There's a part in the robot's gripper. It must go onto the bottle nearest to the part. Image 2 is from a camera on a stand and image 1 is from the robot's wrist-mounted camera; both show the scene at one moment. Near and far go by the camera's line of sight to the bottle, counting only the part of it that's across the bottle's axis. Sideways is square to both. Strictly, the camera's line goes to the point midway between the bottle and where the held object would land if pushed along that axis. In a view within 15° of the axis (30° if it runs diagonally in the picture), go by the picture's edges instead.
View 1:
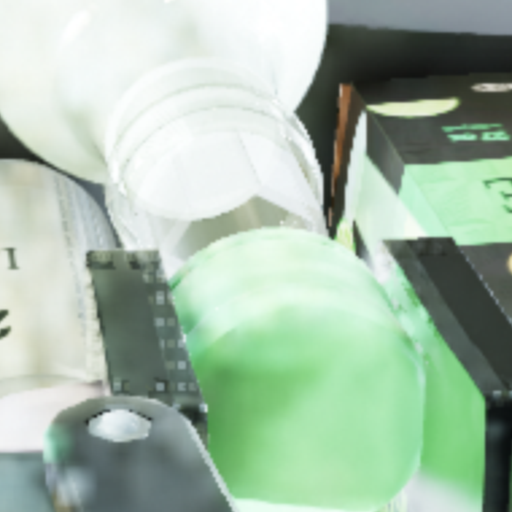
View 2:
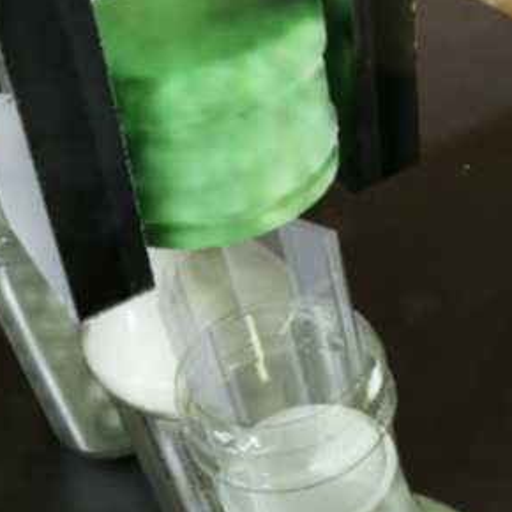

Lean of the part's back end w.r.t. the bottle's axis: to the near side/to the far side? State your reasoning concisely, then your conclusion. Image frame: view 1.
Leading end at (267, 339)
10 mm back along its center line: (286, 388)
If it were straight, that would be at (289, 396)
The difference has a component of 8.2 px to the near side
At about 8.42 px/mm, that's 8.2 / 8.42 = 1.0 mm
Its back end leans asin(1.0 / 10) = 6° that way, so its leading end points to the far side
Answer: Near side
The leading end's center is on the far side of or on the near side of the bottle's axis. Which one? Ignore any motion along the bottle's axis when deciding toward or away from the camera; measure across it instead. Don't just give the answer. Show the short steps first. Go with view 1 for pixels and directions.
View 1: leading end at (267, 339), bottle at (243, 267)
View 2: leading end at (211, 171), bottle at (248, 269)
Let g be the gap along the axis, d the offset away from view 1's camera, and s the offset to the right in view 1
s ≈ -0.4 mm
In view 1 it looks 7.6 mm out along the axis: 0.54 g + 0.84 d = 7.6
In view 2 it looks 10.1 mm out along the axis: 0.83 g + 0.42 d - 0.37 s = 10.1
Solving: g = 11.0 mm, d = 2.0 mm
Answer: Far side
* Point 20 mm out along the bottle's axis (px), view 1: (284, 373)
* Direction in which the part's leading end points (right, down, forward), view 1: [-0.04, -0.38, 0.92]
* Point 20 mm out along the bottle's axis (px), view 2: (199, 94)
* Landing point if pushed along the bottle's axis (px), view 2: (237, 263)
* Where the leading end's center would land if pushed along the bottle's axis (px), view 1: (245, 282)
